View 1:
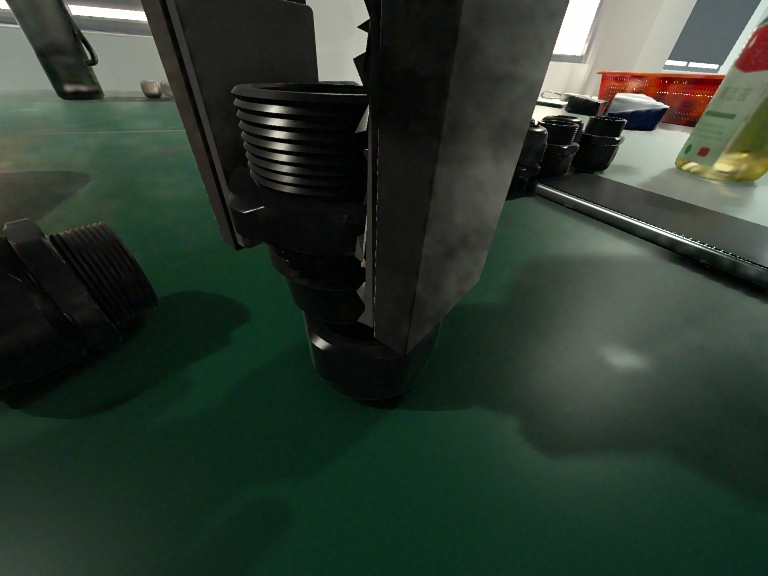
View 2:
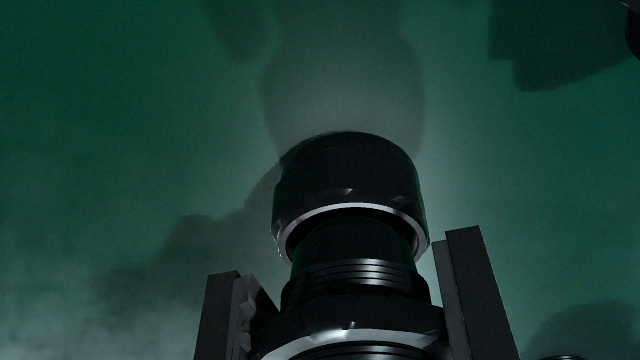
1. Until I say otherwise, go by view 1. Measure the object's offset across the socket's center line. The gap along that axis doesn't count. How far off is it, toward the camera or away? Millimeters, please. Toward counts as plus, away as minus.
+5 mm
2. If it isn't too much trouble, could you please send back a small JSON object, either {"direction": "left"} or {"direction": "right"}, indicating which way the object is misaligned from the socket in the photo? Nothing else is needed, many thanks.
{"direction": "left"}
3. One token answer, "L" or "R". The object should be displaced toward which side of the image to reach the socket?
R
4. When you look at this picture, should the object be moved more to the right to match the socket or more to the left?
right
